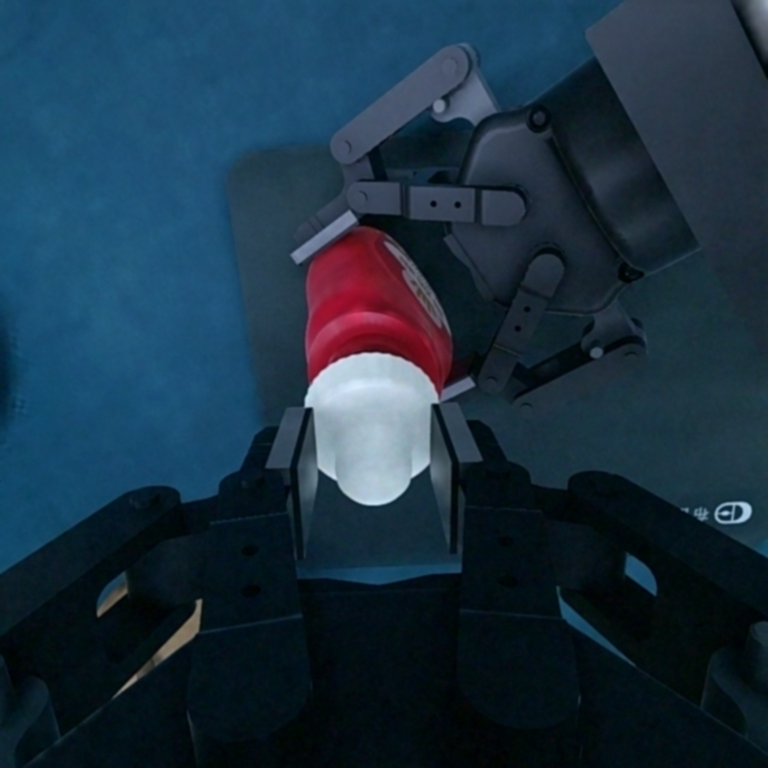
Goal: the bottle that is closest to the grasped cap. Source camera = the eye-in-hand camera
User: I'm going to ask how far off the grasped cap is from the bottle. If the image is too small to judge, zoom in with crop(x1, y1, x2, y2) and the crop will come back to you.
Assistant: crop(260, 320, 470, 530)
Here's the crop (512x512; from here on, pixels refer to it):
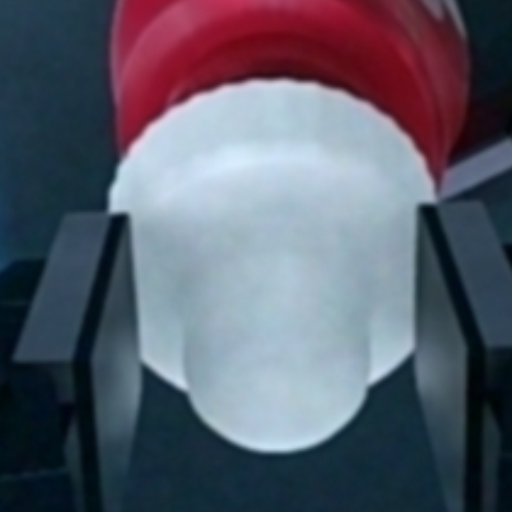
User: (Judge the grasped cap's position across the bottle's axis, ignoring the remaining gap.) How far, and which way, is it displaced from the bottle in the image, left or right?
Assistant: 0.9 mm right
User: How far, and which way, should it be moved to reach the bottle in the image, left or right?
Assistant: 0.9 mm left
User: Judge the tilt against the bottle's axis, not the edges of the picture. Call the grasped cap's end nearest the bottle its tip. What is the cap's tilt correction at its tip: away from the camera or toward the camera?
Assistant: The tip needs 14° away from the camera.
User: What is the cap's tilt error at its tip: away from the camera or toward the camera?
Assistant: The tip is off by 14° toward the camera.
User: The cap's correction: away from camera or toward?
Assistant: Toward the camera.
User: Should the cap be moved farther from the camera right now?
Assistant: No
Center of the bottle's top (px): [271, 174]
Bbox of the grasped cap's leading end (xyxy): [109, 78, 436, 343]
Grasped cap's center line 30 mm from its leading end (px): [278, 392]
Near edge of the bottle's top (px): [286, 56]
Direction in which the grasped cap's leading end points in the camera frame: [-0.03, -0.55, 0.83]
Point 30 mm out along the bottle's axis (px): [258, 274]
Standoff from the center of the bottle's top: 8.3 mm
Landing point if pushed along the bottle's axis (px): [276, 193]
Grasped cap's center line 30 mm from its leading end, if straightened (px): [259, 331]
